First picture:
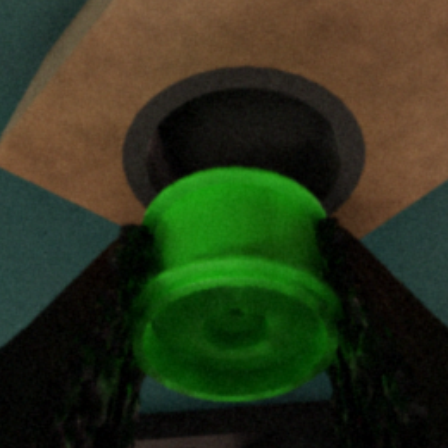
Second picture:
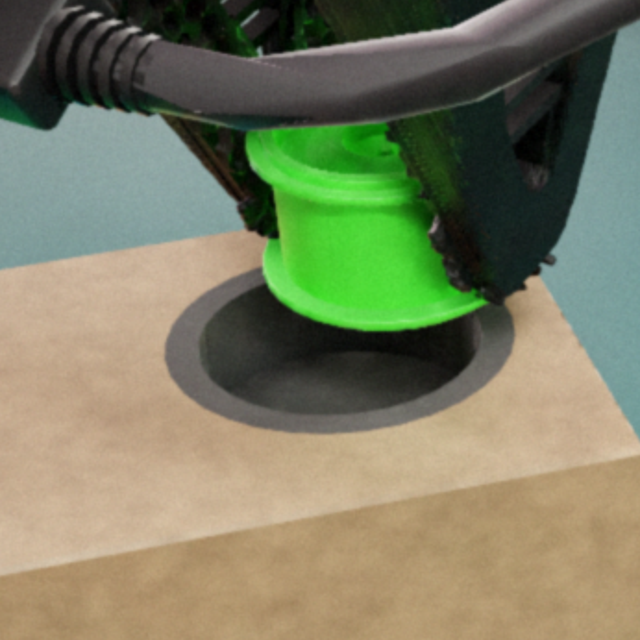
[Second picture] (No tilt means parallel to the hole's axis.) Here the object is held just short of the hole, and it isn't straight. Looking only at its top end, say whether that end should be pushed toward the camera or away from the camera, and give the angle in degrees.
Away from the camera, 3°

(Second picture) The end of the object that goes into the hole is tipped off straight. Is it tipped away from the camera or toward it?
away

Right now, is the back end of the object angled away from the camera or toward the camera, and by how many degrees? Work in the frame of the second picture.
Toward the camera, 3 degrees

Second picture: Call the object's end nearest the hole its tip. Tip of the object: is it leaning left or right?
Right.

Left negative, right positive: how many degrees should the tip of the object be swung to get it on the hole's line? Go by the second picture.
-2°

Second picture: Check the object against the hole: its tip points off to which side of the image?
Right

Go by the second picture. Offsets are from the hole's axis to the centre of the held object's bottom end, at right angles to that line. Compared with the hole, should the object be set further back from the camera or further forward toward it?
Further forward

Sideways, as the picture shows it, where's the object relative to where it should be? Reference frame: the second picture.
Too far right

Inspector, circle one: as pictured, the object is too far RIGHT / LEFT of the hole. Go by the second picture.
Right
